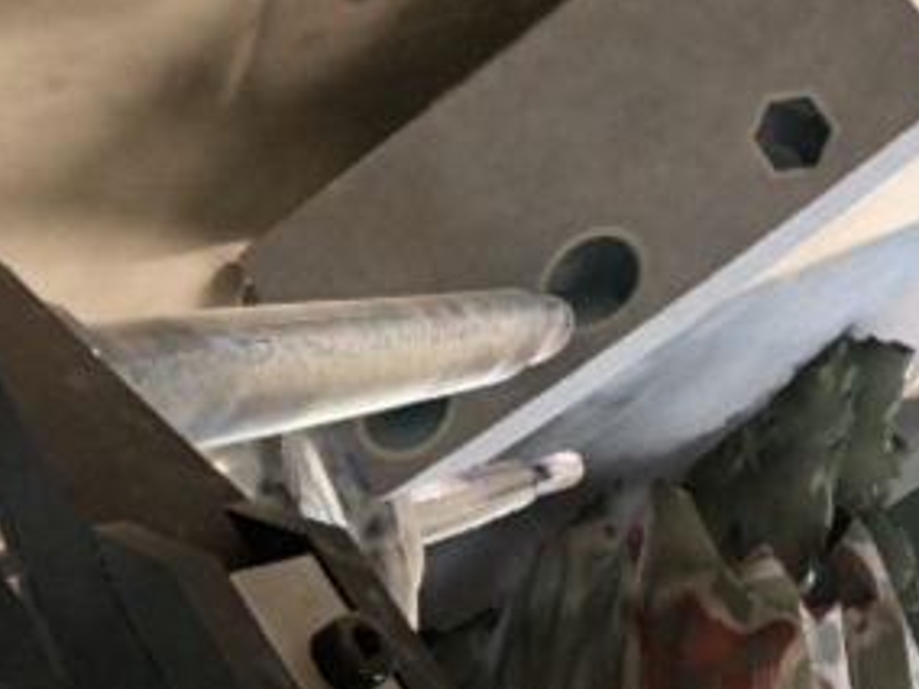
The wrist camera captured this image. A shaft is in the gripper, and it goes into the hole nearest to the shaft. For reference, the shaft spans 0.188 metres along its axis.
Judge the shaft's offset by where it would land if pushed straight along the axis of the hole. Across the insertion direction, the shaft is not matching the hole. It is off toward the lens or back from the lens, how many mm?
Back from the lens, 5 mm.
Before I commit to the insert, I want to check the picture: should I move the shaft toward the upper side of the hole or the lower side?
Move it toward the upper side in the picture.
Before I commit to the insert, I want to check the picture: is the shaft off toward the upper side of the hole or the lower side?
It's off toward the lower side in the picture.
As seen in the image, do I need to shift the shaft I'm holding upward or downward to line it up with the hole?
upward
